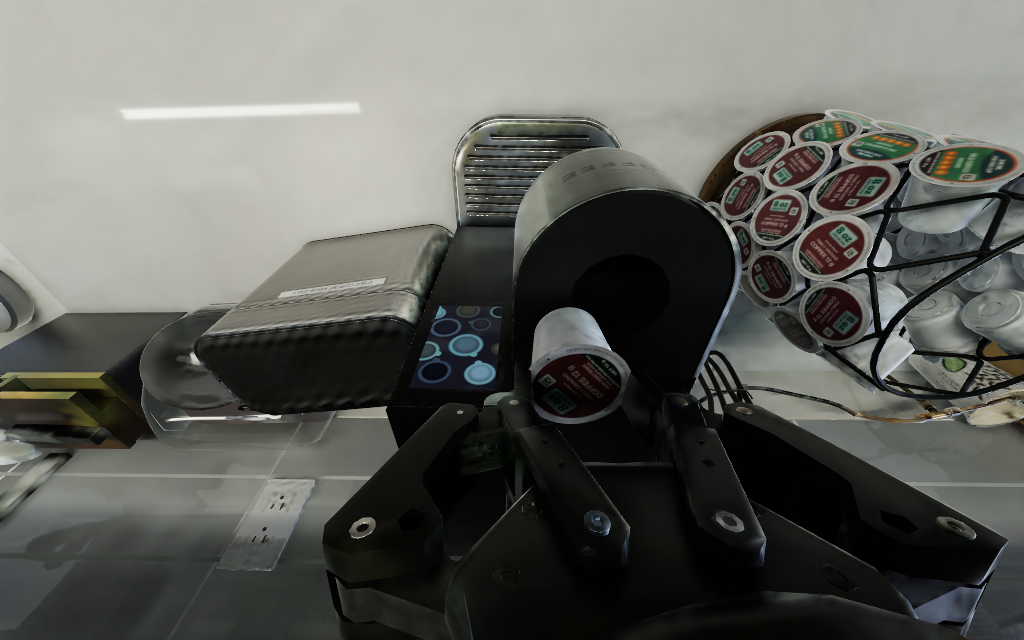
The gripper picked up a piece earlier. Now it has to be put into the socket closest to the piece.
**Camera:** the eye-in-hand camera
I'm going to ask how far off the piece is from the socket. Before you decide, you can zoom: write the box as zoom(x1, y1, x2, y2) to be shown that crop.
zoom(340, 190, 670, 520)
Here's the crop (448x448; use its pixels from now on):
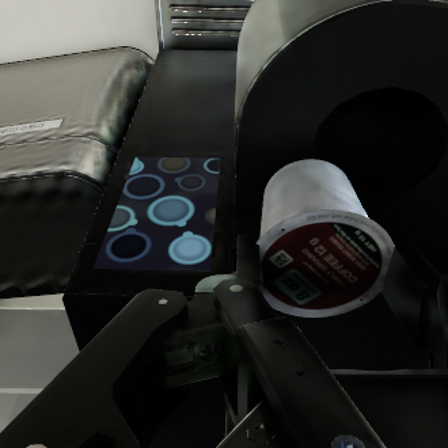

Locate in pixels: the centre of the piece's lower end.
(306, 193)

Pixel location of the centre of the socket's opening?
(378, 148)

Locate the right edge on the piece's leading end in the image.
(348, 181)

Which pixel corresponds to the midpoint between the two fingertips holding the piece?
(317, 257)

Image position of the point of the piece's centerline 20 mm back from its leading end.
(312, 223)

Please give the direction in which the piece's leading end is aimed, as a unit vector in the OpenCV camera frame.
[0.02, -0.55, 0.84]

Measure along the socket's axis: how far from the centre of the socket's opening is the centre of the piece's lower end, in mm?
10.2 mm

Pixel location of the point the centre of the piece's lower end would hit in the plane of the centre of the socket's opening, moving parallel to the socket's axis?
(304, 178)

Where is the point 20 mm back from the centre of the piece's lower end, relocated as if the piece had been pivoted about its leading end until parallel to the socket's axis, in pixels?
(311, 225)

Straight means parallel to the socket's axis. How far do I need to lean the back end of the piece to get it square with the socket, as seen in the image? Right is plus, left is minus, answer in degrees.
-2°

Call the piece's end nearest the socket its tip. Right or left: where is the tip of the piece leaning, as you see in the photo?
left

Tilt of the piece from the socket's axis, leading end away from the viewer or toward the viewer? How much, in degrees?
3° away

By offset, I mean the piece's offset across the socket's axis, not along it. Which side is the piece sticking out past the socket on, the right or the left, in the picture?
left

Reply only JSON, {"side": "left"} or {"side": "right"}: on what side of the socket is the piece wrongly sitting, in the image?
{"side": "left"}

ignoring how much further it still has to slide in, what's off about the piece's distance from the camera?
it's too far

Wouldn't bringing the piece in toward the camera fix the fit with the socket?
Yes
